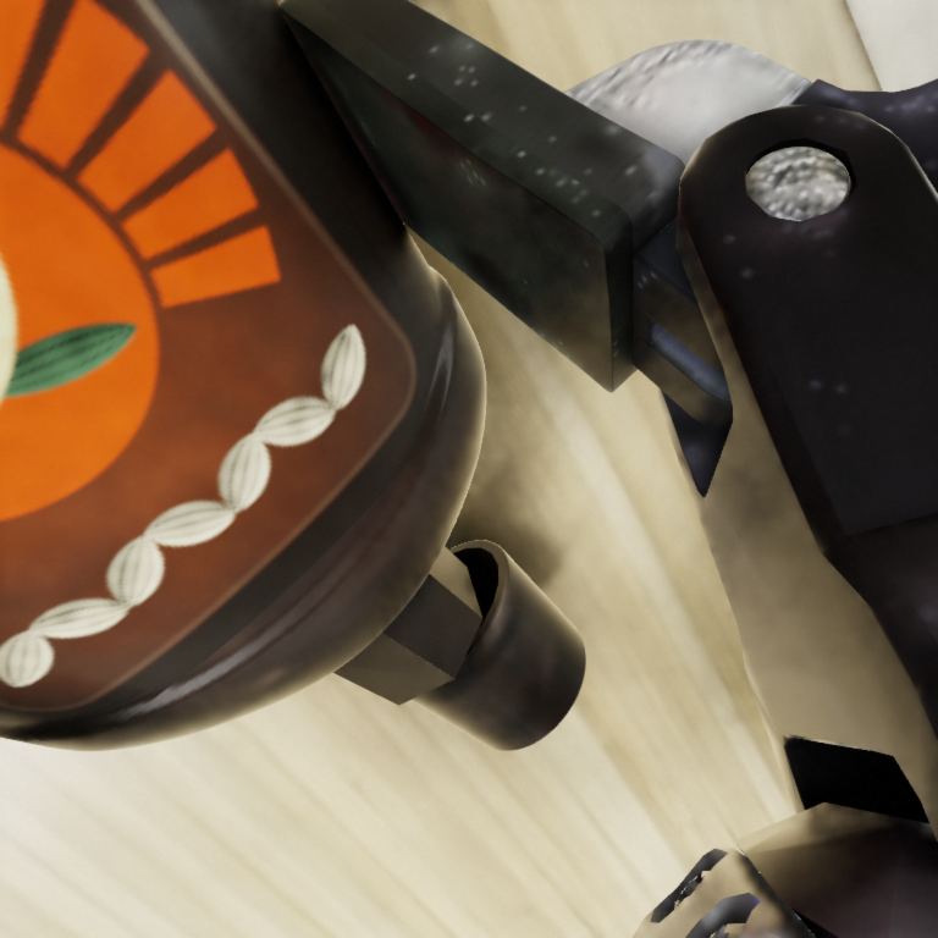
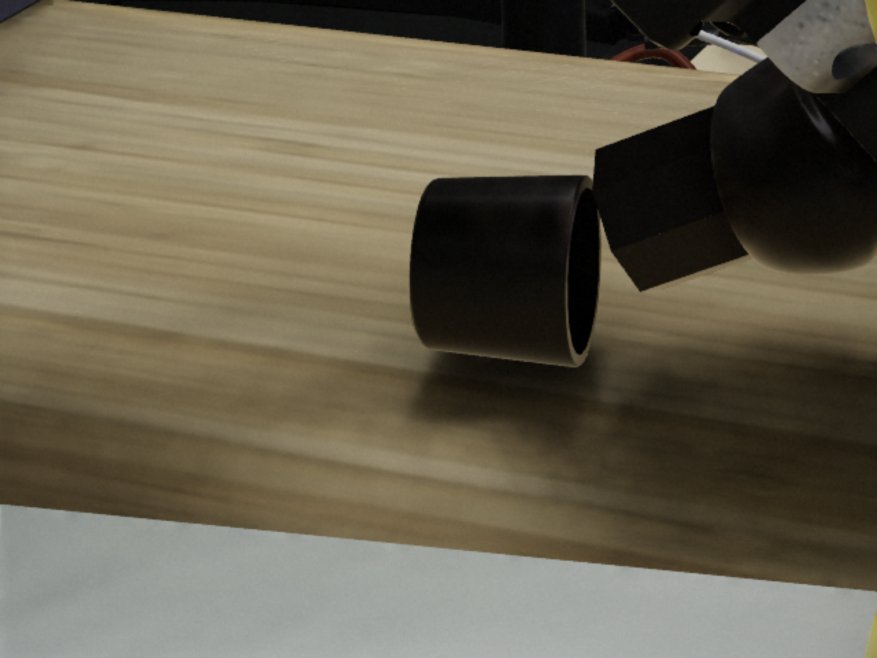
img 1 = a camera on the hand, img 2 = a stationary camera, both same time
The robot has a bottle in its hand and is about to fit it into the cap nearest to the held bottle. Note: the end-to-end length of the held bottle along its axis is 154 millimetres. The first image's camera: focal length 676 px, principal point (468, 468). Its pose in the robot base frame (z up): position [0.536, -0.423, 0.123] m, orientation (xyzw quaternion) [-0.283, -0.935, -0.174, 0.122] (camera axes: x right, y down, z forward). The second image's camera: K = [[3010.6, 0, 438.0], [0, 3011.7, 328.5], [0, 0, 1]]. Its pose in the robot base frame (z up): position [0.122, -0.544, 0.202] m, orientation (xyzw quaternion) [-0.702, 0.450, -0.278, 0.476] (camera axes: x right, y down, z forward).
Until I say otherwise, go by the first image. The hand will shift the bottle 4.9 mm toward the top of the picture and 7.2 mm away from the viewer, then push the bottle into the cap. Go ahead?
No. Swing the bottle's rear end 23.8° away from the viewer, pivoting on its leading end. Then make that move, and slide it straight in.
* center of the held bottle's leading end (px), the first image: (411, 623)
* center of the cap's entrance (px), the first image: (439, 609)
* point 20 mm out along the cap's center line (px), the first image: (360, 544)
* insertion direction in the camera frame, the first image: [0.65, 0.63, 0.42]
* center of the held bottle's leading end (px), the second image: (628, 220)
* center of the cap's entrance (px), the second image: (583, 271)
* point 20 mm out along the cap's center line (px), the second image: (705, 277)
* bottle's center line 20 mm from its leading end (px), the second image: (739, 180)
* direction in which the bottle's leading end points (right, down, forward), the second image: [-0.86, 0.30, 0.41]
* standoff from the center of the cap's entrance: 7.0 mm
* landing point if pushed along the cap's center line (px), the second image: (586, 218)
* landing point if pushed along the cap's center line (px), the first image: (439, 645)
